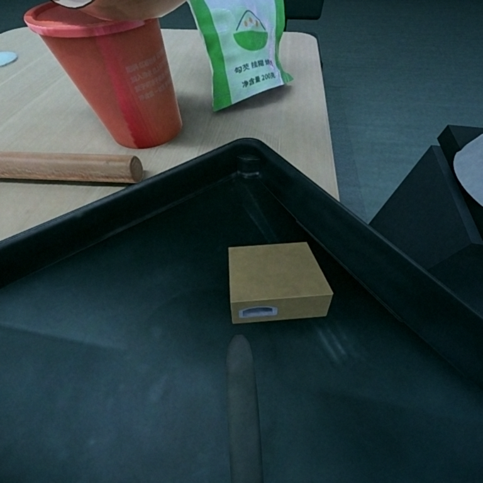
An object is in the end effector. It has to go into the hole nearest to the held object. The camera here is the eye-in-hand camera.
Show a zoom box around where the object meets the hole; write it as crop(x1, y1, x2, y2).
crop(130, 290, 300, 460)
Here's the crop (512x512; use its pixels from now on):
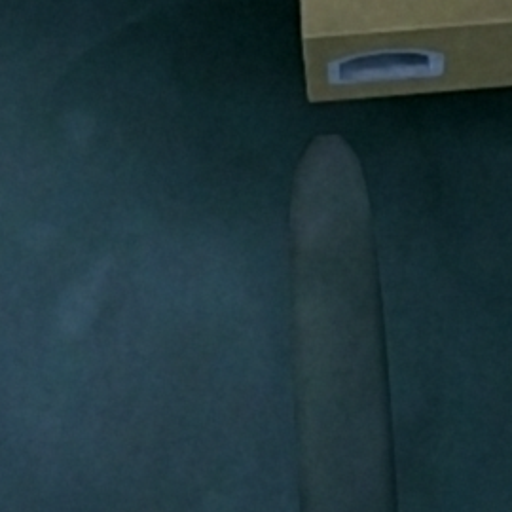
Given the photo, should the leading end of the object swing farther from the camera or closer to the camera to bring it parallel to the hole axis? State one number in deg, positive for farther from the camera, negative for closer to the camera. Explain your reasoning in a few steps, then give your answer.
If it were straight, the object would be seen about 59° from end-on
It's seen about 49° from end-on
Its back end leans 59 - 49 = 10° closer to the camera, so its leading end points farther from the camera
Final answer: -10
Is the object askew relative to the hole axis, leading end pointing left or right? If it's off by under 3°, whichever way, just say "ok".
ok
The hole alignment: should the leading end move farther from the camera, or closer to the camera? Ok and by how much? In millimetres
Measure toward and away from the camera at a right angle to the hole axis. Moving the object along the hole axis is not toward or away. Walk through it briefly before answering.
Leading end at x=325, y=139, hole at x=386, y=65
Gap along the axis ≈ 10.4 mm
Pushed straight in, it lands at x=322, y=78
Its miss has a component of 6.5 px farther from the camera
Scale that way ≈ 3.84 px/mm
Offset = 6.5 / 3.84 = 1.7 mm
Final answer: 1.7 mm closer
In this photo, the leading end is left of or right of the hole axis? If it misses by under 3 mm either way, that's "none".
left
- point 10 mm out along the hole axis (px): x=394, y=122
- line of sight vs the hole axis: 54°
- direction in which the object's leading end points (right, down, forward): [-0.06, -0.43, 0.90]
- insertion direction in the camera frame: [-0.07, -0.59, 0.81]
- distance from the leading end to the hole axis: 10.5 mm
